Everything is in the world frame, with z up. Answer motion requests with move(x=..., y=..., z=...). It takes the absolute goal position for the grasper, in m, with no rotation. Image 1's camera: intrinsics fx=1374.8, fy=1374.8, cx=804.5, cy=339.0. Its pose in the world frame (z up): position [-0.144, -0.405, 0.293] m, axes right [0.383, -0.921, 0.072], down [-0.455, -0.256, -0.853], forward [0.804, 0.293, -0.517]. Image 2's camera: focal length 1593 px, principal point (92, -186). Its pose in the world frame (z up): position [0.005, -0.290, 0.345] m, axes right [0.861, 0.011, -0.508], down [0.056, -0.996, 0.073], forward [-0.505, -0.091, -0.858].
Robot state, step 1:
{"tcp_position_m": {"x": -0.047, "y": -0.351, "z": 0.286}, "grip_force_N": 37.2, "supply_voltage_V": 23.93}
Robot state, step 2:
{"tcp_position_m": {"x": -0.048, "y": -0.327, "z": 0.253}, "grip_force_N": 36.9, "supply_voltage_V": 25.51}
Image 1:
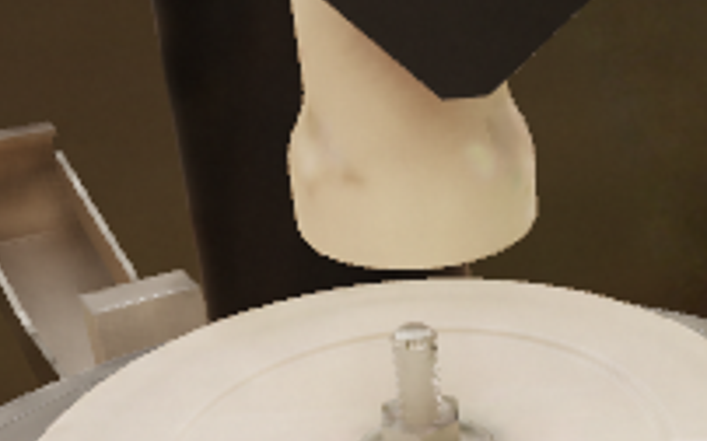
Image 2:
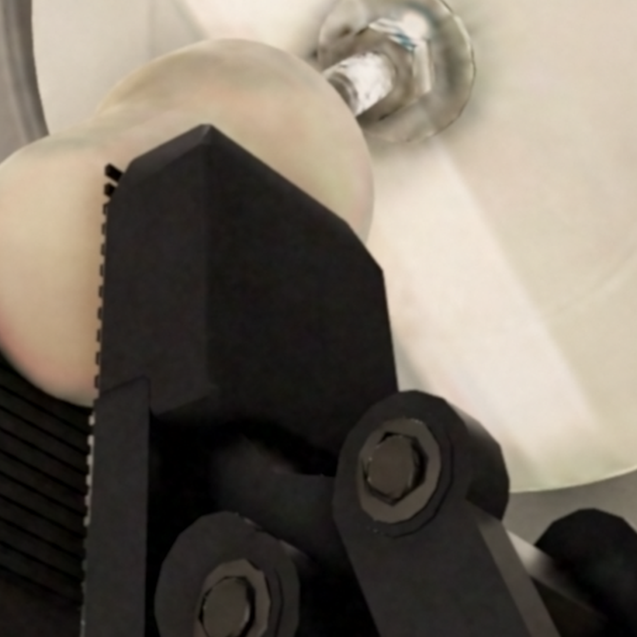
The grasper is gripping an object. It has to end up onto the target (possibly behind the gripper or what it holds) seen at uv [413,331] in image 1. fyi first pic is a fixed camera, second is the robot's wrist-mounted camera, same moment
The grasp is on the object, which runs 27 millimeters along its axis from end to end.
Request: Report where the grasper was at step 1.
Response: {"x": -0.047, "y": -0.351, "z": 0.286}
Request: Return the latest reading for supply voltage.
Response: 25.51 V
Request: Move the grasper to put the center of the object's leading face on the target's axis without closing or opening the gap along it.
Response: move(x=-0.047, y=-0.324, z=0.253)
